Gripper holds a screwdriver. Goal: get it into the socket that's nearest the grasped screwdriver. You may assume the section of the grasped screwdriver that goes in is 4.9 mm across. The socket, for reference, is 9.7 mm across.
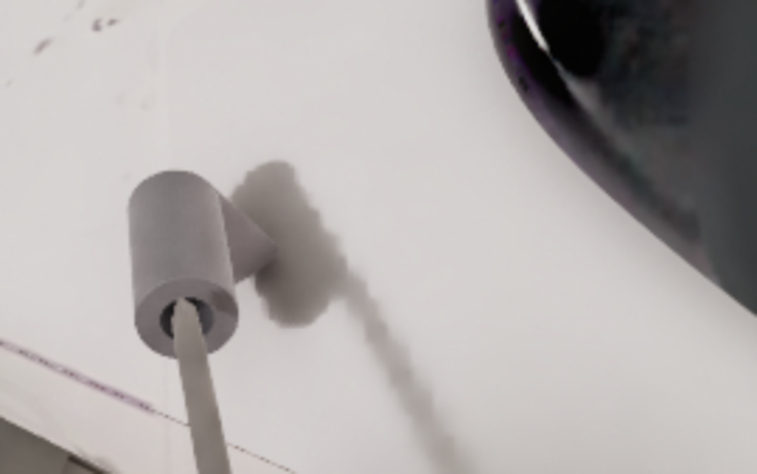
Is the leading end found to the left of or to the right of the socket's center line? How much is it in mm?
1 mm left
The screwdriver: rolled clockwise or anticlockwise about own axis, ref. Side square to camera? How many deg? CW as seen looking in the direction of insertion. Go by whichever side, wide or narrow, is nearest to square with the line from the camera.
Can't tell exactly from this view: probably between 22 degrees clockwise and 9 degrees anticlockwise. A closer look or another angle would help.
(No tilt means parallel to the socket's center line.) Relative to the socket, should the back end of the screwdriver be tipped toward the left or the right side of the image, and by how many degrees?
Toward the left side, 3 degrees
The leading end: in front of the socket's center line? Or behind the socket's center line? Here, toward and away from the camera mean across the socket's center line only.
In front
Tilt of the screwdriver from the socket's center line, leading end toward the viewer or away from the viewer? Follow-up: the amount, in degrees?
3 degrees toward
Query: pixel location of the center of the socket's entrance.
[187, 319]
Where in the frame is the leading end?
[180, 298]
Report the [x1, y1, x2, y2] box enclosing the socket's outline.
[159, 298, 214, 341]
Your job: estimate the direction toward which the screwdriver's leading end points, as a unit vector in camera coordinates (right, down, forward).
[-0.14, -0.63, 0.76]
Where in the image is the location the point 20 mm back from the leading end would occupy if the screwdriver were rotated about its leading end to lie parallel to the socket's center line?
[190, 377]
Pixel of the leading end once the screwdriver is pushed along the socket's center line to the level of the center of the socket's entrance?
[178, 278]
